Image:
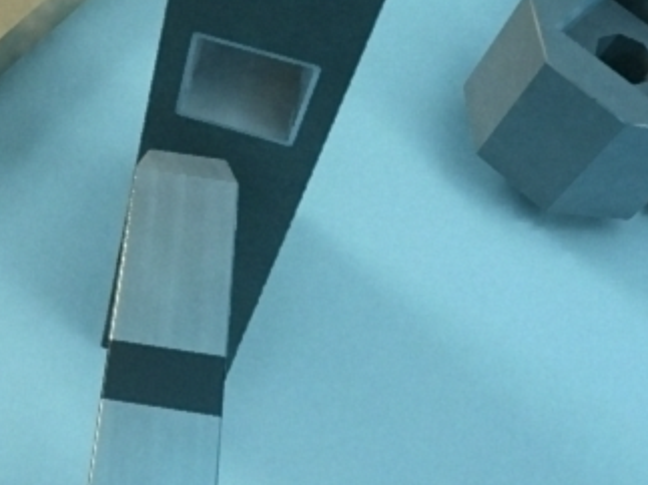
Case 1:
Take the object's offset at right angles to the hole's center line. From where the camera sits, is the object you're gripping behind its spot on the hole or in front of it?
Behind
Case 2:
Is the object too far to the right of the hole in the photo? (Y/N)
N
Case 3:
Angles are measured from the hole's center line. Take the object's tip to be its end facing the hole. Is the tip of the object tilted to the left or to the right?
The tip is tilted to the left.
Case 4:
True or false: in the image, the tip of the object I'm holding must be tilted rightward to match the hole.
True
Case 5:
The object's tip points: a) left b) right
a
